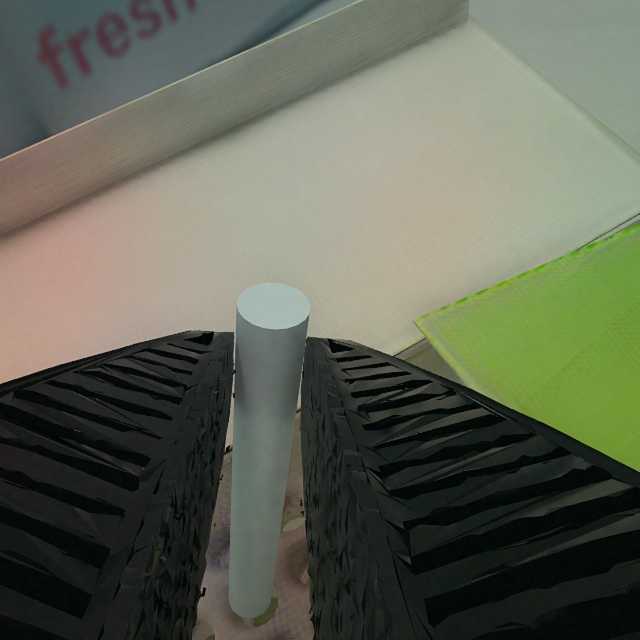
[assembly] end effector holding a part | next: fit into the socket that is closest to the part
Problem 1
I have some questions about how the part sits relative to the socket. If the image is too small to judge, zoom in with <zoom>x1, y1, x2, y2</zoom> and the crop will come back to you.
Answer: <zoom>140, 490, 290, 640</zoom>
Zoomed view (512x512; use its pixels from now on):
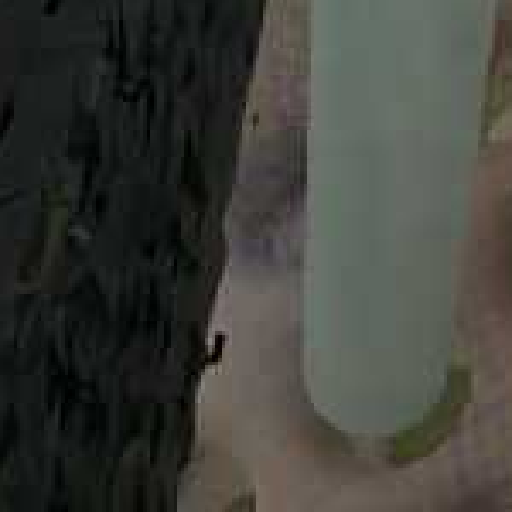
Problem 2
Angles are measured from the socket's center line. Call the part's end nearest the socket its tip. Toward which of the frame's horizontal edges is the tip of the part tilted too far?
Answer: Toward the bottom edge
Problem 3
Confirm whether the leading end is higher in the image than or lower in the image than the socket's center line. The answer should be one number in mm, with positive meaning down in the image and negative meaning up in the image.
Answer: 0.2
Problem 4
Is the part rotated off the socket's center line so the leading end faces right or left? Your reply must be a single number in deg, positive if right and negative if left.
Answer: -12.3
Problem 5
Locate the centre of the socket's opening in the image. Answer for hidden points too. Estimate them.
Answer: (394, 382)
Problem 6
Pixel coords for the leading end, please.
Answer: (375, 369)
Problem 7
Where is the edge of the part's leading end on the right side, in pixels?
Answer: (447, 375)
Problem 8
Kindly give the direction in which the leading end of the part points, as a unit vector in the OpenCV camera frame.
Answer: [-0.11, 0.76, 0.64]
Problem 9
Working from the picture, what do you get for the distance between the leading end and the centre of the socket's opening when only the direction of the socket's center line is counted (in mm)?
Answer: 4.5
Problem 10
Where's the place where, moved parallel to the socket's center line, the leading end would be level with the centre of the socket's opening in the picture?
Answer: (390, 385)
